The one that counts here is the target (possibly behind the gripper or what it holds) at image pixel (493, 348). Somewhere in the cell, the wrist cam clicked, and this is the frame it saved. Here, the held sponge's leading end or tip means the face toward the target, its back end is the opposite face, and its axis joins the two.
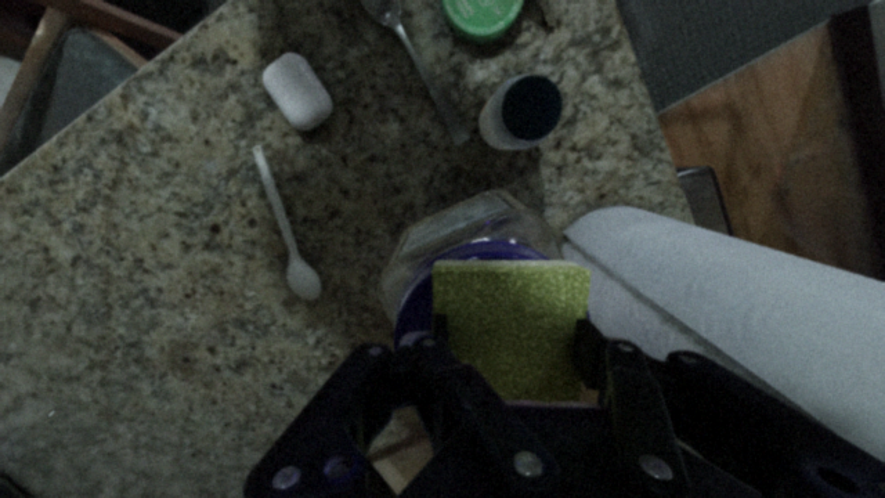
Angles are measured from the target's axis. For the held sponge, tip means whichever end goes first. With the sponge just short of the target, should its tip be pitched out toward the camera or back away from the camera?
Out toward the camera
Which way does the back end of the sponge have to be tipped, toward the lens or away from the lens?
Away from the lens
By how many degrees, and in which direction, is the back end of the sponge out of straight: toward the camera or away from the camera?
5°, toward the camera
